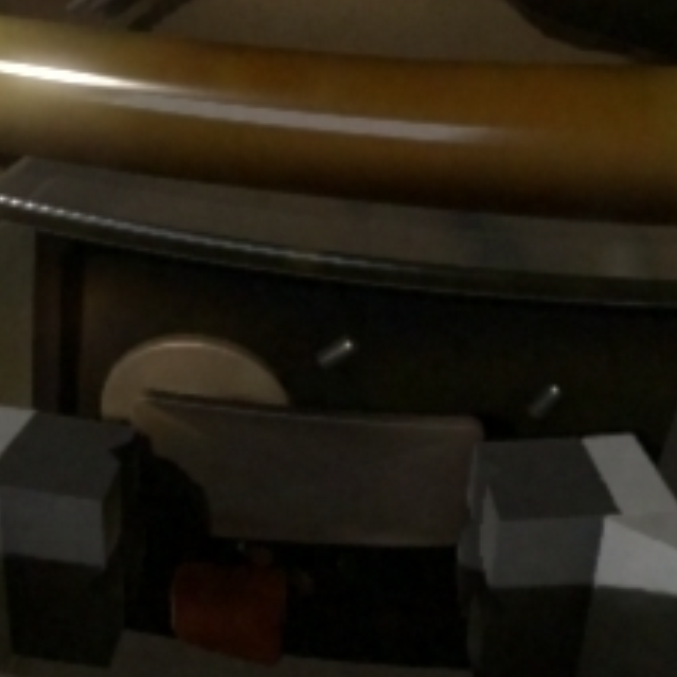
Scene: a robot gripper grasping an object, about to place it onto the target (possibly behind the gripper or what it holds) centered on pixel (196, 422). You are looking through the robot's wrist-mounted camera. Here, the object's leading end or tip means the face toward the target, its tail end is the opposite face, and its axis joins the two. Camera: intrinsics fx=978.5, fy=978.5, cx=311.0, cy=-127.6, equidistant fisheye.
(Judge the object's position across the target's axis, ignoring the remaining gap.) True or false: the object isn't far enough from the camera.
True
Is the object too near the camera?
Yes
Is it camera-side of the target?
Yes.
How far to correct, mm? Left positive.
11.1 mm
